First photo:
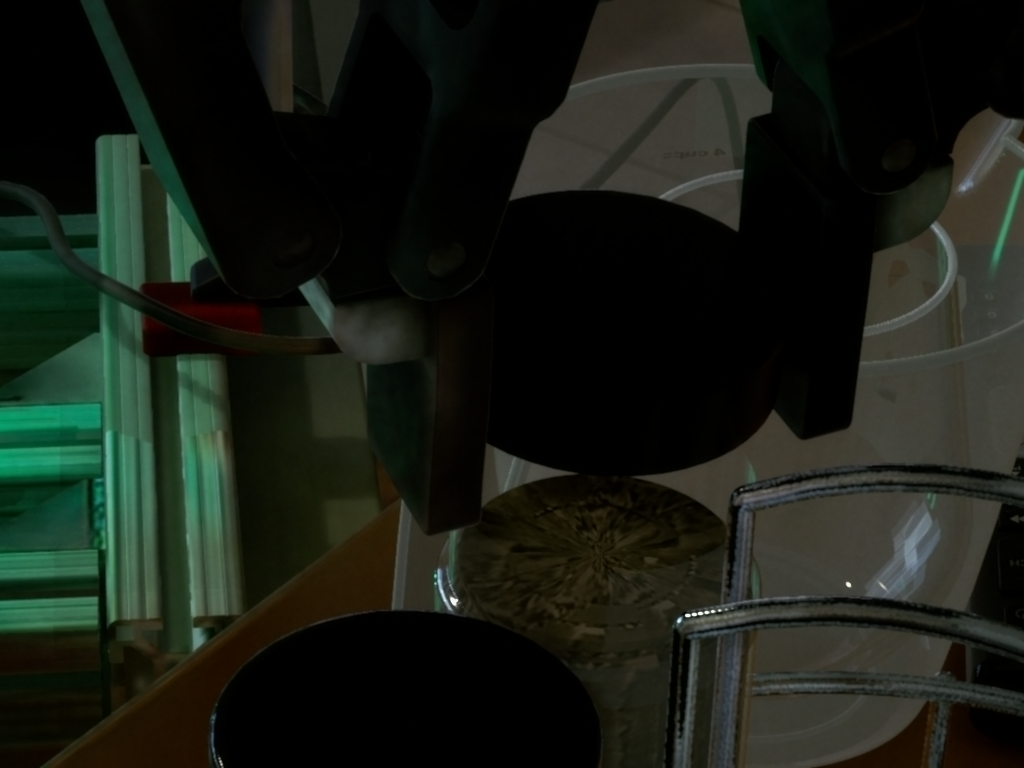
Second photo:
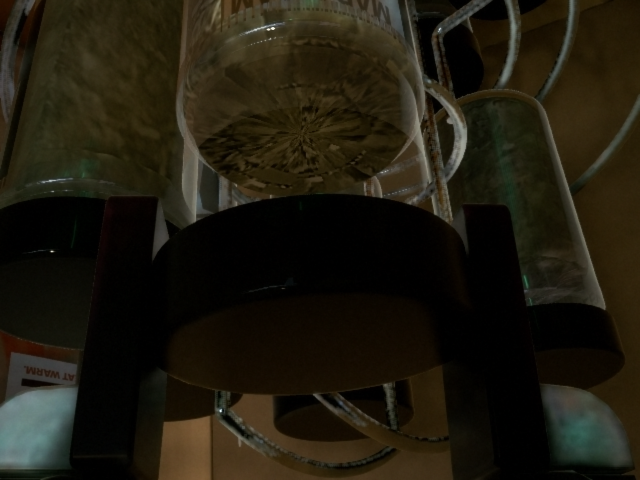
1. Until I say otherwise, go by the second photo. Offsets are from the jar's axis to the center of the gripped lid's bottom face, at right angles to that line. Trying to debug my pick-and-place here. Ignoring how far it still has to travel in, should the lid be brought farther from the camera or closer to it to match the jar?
Farther

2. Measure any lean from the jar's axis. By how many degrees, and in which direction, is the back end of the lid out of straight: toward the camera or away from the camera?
4°, away from the camera

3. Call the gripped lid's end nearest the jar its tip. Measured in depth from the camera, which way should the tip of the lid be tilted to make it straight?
Away from the camera

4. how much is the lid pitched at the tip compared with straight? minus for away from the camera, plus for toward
+4°
